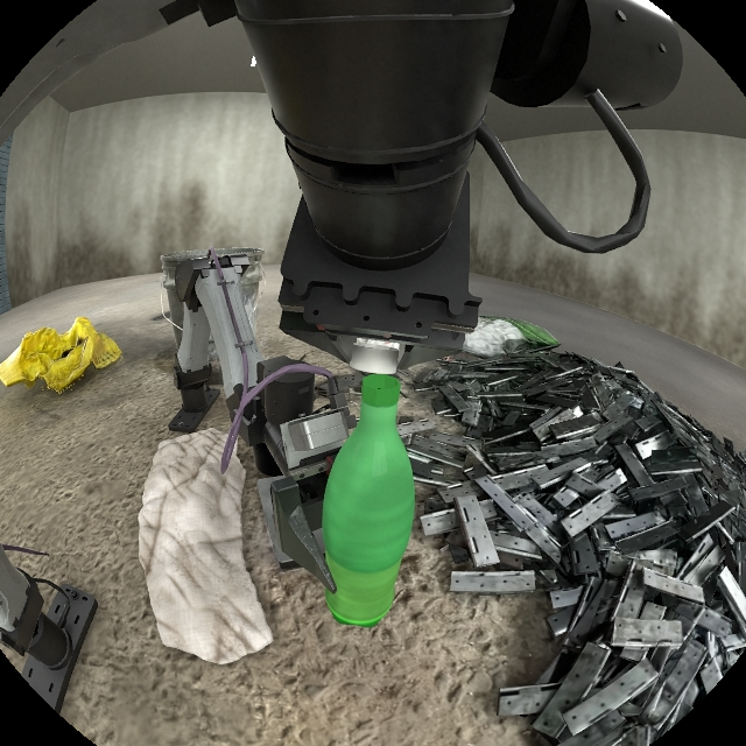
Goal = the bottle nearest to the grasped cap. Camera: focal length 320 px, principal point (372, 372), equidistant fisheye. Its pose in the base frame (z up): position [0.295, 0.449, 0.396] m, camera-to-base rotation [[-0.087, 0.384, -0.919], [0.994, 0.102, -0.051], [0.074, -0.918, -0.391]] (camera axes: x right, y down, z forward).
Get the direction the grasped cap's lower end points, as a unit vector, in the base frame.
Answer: [0.23, -0.05, -0.97]
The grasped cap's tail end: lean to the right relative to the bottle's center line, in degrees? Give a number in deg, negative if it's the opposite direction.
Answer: 3
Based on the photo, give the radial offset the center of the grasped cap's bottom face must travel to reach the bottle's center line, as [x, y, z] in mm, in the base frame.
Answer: [6.3, 6.5, 0.0]
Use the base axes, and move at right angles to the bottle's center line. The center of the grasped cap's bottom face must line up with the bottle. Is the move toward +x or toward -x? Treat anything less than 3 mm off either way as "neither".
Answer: +x
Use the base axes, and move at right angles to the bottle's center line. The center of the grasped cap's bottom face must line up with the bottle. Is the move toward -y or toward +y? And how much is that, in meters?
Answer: +y, 0.007 m
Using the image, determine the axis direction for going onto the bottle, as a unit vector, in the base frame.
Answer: [0.00, 0.00, -1.00]
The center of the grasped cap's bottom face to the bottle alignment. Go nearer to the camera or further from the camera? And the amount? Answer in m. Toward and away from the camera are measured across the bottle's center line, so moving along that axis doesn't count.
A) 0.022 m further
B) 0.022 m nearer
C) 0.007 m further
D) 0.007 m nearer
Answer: D
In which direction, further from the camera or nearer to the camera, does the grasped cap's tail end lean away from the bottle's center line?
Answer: Further
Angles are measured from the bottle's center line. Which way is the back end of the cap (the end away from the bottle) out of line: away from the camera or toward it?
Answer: Away from the camera
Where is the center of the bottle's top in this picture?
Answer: (381, 381)
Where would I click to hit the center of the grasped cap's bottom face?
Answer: (372, 369)
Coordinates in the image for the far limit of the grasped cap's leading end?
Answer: (372, 365)
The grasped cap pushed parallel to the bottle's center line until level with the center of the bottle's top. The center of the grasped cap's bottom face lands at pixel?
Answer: (372, 376)
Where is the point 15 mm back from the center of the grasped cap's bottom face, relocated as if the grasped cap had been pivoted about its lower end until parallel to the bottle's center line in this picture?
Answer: (374, 347)
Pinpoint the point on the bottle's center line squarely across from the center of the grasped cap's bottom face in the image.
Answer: (382, 374)
